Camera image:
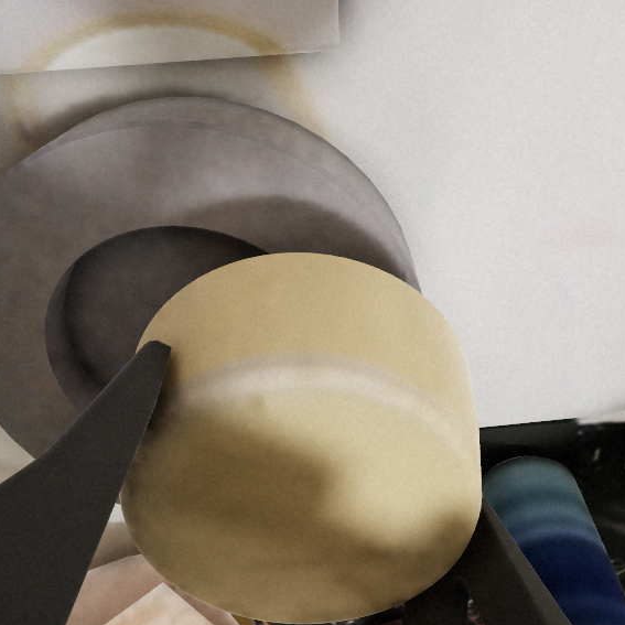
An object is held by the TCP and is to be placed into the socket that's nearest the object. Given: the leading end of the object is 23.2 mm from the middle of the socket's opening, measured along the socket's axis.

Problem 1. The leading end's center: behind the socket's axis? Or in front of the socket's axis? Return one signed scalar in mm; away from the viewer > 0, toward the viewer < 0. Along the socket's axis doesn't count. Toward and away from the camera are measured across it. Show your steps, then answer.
Leading end at (303, 404), socket at (193, 362)
Gap along the axis ≈ 23.2 mm
Pushed straight in, it lands at (307, 339)
Its miss has a component of 43.5 px toward the viewer
Scale that way ≈ 3.59 px/mm
Offset = 43.5 / 3.59 = 12.1 mm
Answer: -12.1
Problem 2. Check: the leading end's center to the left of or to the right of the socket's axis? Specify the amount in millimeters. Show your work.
Leading end at (303, 404), socket at (193, 362)
Gap along the axis ≈ 23.2 mm
Pushed straight in, it lands at (307, 339)
Its miss has a component of 106.4 px to the right
Scale that way ≈ 4.38 px/mm
Offset = 106.4 / 4.38 = 24.3 mm
Answer: Right, 24.3 mm
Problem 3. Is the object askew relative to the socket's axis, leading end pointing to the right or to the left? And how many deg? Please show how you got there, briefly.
Leading end at (303, 404)
20 mm back along its center line: (301, 481)
If it were straight, that would be at (298, 481)
The difference has a component of 2.7 px to the right
At about 6.02 px/mm, that's 2.7 / 6.02 = 0.4 mm
Its back end leans asin(0.4 / 20) = 1° that way, so its leading end points to the left
Answer: Left, 1°
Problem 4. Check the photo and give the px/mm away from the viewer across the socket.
3.5
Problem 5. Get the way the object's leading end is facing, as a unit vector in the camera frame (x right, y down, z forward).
[-0.02, -0.51, 0.86]
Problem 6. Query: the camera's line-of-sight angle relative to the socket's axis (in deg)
37°
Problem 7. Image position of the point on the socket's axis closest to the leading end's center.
(171, 428)
